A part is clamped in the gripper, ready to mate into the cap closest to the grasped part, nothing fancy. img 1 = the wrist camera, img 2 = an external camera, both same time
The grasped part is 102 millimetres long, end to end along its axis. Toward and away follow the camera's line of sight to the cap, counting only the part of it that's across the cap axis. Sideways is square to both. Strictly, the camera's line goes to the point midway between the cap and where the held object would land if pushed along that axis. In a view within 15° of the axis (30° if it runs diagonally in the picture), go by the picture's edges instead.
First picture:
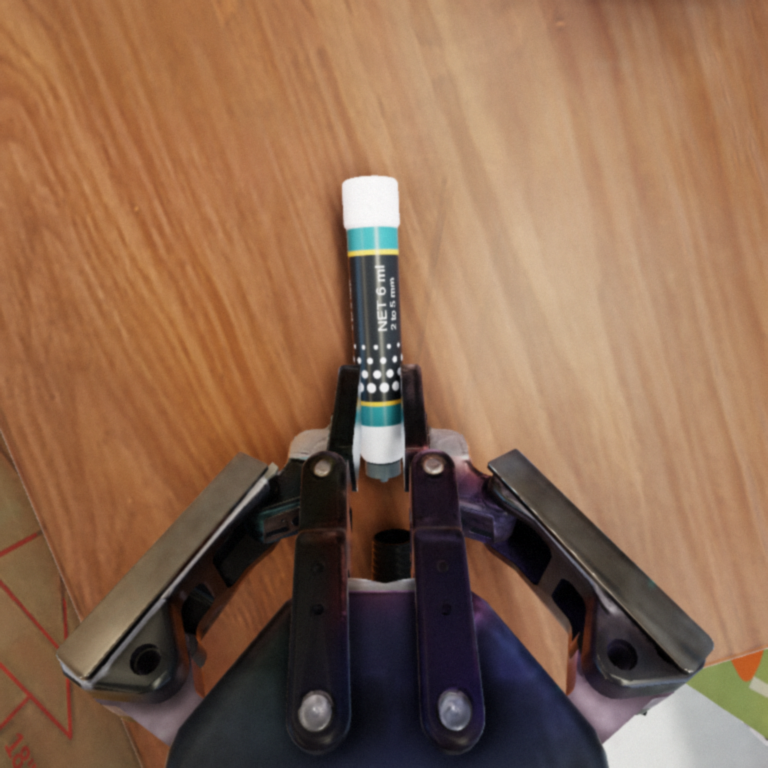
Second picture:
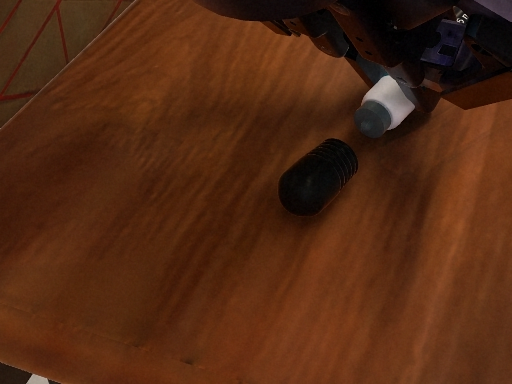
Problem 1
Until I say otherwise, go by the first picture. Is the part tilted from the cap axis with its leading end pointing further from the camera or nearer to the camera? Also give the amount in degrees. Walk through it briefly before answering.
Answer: If it were straight, the part would be seen about 74° from end-on
It's seen about 68° from end-on
Its rear end leans 74 - 68 = 6° nearer to the camera, so its leading end points further from the camera
So: 6° further

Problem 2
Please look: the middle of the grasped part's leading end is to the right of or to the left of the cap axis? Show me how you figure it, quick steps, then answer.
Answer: Leading end at (384, 482), cap at (393, 536)
Gap along the axis ≈ 20.0 mm
Pushed straight in, it lands at (386, 536)
Its miss has a component of 6.8 px to the left
Scale that way ≈ 2.77 px/mm
Offset = 6.8 / 2.77 = 2.5 mm
So: left

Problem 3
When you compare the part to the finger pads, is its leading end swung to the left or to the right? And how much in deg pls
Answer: 2° right

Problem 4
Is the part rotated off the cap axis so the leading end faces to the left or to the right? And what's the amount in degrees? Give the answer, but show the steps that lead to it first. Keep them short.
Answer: Leading end at (384, 482)
50 mm back along its center line: (377, 343)
If it were straight, that would be at (376, 342)
The difference has a component of 0.6 px to the right
At about 2.9 px/mm, that's 0.6 / 2.9 = 0.2 mm
Its rear end leans asin(0.2 / 50) = 0° that way
So: 0°
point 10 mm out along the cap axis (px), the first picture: (392, 509)
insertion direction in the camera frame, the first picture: [0.05, 0.99, 0.09]
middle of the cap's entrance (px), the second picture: (338, 158)
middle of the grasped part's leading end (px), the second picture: (363, 129)
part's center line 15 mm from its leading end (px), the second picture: (385, 106)
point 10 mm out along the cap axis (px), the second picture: (354, 143)
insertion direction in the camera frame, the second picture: [-0.60, 0.53, -0.60]
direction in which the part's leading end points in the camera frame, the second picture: [-0.61, 0.60, -0.53]
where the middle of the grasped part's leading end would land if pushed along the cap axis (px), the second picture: (332, 157)
